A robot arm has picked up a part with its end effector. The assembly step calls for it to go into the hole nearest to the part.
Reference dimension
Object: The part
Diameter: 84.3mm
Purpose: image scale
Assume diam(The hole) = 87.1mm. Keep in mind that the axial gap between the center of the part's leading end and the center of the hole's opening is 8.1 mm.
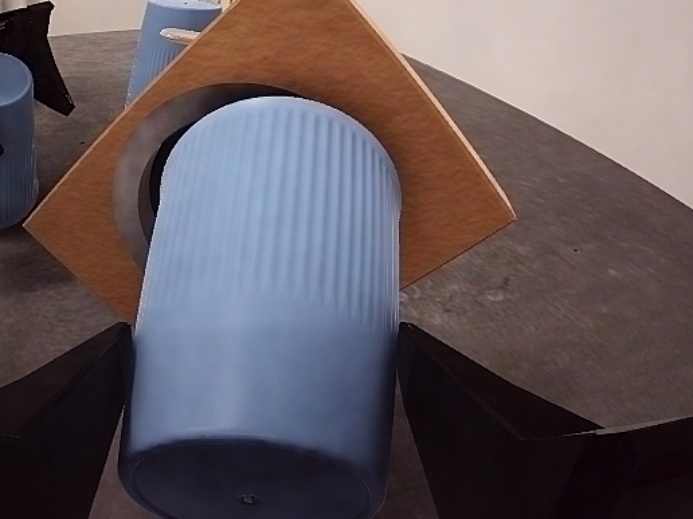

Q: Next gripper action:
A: Tilt the part's tail end 6 degrees to the left and 4 degrees nearer to the camera, pivoting on its leading end. Move the part 9.7 mm to the left and 15.9 mm further from the camera. Then guide it straight in.
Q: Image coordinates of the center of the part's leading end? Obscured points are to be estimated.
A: [279, 207]
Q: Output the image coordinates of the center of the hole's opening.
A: [246, 222]
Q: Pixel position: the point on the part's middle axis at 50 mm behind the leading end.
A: [269, 310]
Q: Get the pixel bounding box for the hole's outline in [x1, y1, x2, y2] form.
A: [138, 113, 361, 310]
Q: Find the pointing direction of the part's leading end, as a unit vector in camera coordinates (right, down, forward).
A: [0.08, -0.59, 0.80]
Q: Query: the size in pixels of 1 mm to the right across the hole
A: 2.7
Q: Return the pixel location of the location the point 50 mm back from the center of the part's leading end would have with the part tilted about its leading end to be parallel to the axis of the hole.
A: [254, 296]
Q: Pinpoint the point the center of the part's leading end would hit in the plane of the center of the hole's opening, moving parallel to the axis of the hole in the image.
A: [282, 196]
